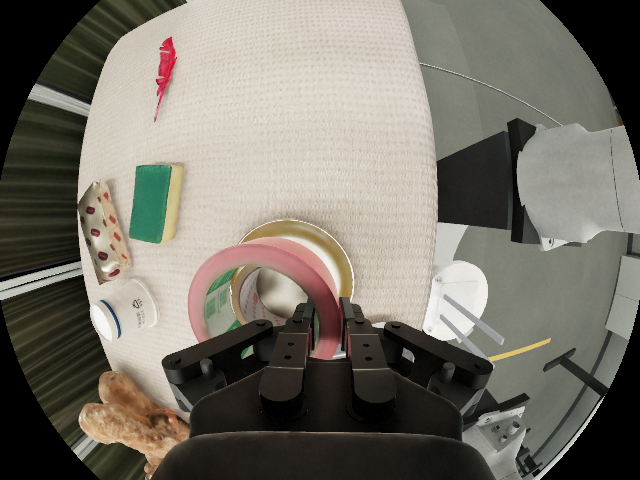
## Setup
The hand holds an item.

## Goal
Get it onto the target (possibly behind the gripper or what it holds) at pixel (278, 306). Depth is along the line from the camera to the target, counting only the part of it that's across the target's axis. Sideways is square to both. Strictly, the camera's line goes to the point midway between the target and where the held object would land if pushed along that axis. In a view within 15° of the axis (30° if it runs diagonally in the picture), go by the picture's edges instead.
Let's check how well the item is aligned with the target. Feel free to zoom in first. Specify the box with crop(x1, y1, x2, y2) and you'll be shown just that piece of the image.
crop(170, 230, 380, 440)
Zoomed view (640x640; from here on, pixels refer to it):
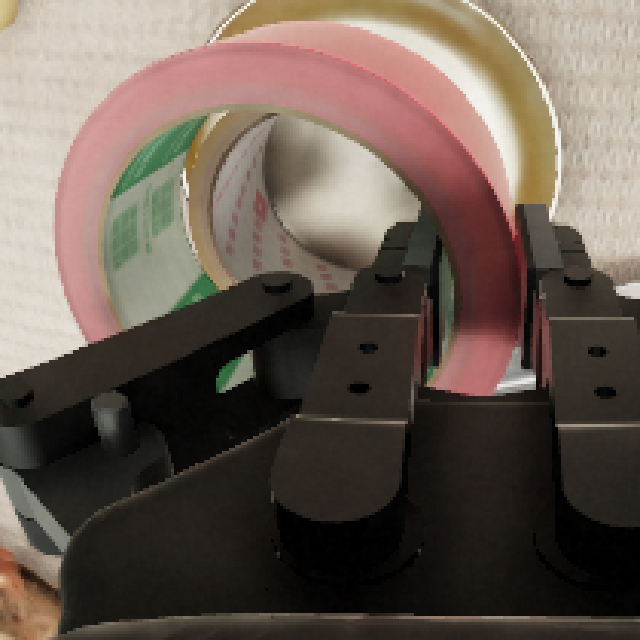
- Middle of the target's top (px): (331, 232)
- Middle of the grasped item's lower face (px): (314, 216)
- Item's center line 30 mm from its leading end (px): (283, 264)
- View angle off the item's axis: 25°
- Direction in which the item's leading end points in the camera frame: [0.03, -0.10, 0.99]
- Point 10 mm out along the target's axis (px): (324, 246)
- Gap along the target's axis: 19.3 mm
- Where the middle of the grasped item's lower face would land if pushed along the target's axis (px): (330, 191)
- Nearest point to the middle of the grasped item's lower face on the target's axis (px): (316, 260)

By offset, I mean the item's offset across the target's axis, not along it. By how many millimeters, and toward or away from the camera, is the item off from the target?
11.3 mm toward the camera.
